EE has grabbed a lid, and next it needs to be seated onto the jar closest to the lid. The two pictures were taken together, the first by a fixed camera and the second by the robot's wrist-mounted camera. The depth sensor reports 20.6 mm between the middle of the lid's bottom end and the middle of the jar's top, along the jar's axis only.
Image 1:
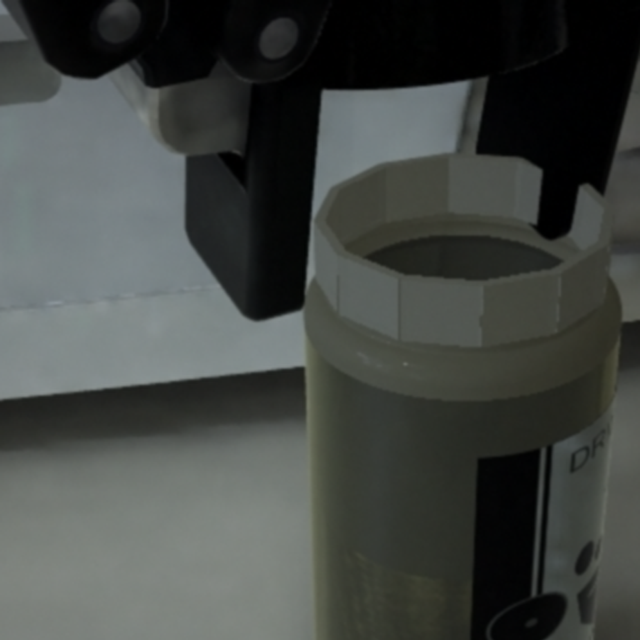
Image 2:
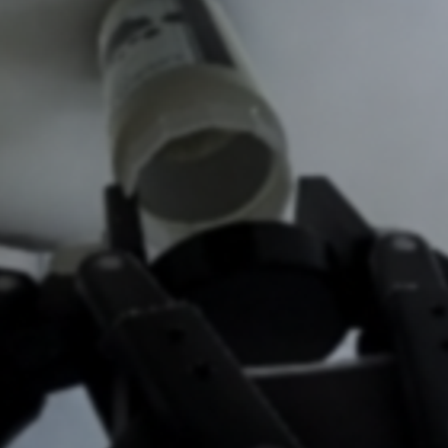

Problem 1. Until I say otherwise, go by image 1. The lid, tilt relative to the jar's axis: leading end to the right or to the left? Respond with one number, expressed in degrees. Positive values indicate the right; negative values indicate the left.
+3
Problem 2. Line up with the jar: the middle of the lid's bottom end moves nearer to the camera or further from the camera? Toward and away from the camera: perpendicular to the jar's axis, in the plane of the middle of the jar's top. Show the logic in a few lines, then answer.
Image 1: leading end at x=398, y=41, jar at x=463, y=214
Image 2: leading end at x=238, y=294, jar at x=210, y=195
Let g be the gap along the axis, d the offset away from image 1's camera, and s the offset to the right in image 1
s ≈ -8.7 mm
In image 1 it looks 21.6 mm out along the axis: 0.9 g + 0.44 d + 0.01 s = 21.6
In image 2 it looks 0.1 mm across the axis (right is positive): -0.76 d - 0.65 s = 0.1
Solving: g = 20.5 mm, d = 7.3 mm
Answer: nearer
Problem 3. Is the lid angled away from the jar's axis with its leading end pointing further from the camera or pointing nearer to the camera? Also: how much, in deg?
6 degrees nearer
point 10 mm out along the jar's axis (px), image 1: x=466, y=142
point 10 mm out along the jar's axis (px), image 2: x=218, y=223
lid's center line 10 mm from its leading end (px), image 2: x=246, y=332
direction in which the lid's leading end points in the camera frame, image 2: [-0.03, -0.61, 0.79]
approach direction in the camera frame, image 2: [-0.04, -0.51, 0.86]
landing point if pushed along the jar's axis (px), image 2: x=221, y=233
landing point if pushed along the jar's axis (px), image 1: x=397, y=189
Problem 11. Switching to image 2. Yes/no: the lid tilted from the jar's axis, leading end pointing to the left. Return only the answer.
no
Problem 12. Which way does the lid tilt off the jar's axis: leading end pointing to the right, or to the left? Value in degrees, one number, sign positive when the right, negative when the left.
+2
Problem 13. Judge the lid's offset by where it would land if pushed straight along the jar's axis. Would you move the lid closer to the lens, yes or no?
Yes
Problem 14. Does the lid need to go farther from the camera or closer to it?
Closer to the camera, by 11.4 mm.
